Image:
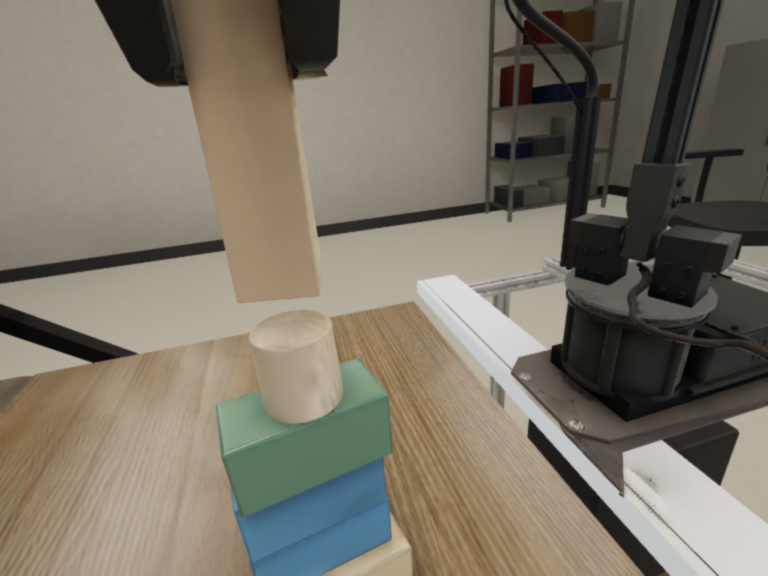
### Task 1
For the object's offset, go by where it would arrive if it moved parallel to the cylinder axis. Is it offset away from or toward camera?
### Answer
Away

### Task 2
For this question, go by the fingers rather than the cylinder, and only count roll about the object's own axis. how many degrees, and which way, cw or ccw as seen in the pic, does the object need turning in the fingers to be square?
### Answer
13° ccw

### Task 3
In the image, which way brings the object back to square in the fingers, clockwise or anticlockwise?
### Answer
anticlockwise

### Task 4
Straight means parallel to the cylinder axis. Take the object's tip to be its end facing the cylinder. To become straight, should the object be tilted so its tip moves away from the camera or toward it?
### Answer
It should be tilted so its tip moves toward the camera.
